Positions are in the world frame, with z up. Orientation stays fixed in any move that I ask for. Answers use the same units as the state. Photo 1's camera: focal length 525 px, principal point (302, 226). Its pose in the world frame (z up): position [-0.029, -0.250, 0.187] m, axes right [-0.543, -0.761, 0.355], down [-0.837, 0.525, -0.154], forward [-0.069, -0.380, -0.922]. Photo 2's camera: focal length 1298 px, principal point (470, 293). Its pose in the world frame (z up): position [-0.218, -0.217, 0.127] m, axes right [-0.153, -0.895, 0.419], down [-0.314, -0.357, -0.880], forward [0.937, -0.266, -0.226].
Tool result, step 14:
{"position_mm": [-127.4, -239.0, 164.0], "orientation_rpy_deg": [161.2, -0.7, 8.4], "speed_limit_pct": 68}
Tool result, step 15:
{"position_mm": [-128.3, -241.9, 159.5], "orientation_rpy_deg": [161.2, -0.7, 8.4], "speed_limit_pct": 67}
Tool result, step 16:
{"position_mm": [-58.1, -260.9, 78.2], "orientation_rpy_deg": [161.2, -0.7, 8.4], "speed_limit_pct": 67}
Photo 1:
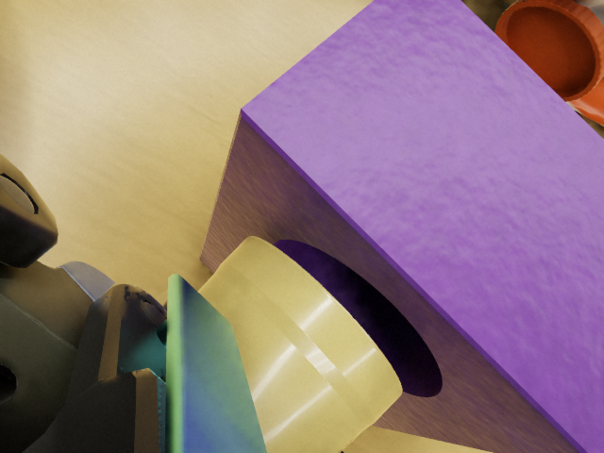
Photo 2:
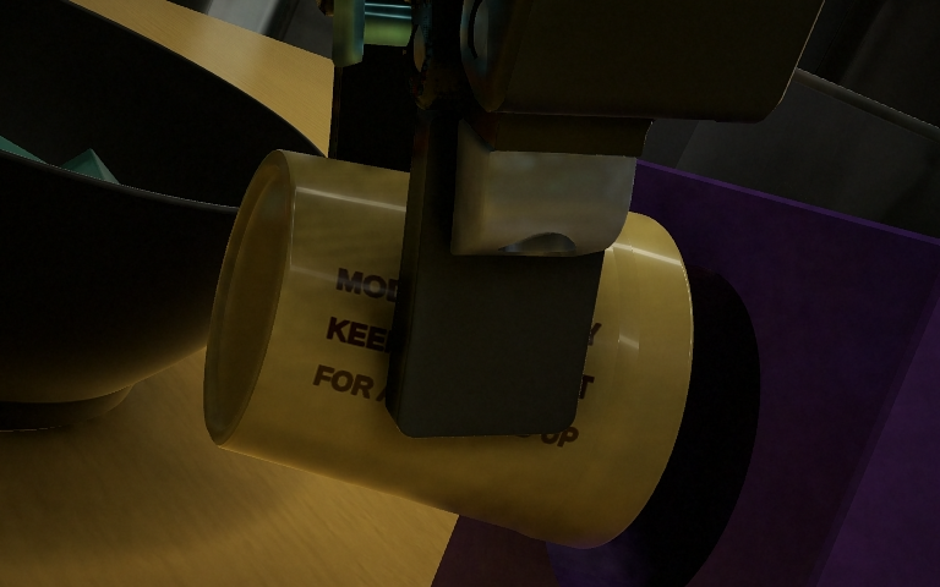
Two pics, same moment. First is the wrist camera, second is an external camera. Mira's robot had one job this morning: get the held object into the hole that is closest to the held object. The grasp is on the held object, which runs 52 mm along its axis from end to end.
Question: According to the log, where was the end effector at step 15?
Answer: [-128.3, -241.9, 159.5]

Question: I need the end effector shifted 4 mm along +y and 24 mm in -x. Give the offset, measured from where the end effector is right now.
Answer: [-24.0, 4.0, 0.0]
